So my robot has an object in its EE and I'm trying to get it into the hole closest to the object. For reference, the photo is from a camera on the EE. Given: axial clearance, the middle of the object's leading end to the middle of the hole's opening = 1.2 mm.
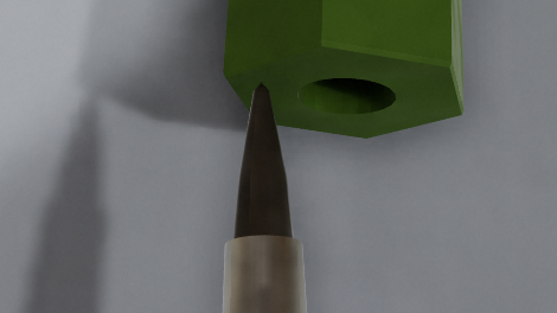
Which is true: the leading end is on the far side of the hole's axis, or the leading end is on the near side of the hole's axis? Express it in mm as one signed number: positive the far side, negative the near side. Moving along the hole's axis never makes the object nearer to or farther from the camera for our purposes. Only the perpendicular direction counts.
-6
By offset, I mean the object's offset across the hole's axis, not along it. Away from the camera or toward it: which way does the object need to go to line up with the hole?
away
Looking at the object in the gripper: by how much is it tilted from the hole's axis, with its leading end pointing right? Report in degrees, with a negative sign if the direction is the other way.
-4
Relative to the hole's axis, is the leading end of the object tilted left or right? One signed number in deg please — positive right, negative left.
-4
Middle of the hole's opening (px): (346, 96)
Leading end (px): (261, 81)
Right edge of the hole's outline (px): (396, 99)
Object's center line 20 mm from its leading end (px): (264, 277)
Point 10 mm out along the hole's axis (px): (344, 186)
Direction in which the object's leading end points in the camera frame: [0.00, -0.92, 0.39]
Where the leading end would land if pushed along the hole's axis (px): (261, 71)
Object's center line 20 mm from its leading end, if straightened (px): (250, 276)
